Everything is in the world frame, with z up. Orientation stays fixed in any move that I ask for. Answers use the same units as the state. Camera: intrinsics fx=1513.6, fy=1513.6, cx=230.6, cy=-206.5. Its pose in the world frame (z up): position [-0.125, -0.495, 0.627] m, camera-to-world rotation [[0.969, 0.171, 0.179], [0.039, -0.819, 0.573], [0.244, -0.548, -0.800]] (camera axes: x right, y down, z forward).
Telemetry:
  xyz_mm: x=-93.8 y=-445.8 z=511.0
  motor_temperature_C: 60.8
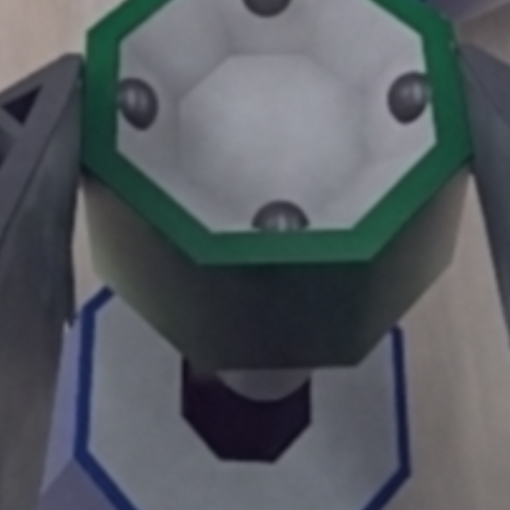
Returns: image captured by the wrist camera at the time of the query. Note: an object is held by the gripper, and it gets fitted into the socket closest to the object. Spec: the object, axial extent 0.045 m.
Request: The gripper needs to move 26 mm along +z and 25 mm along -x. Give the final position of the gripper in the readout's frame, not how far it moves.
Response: x=-118.8 y=-445.8 z=537.0
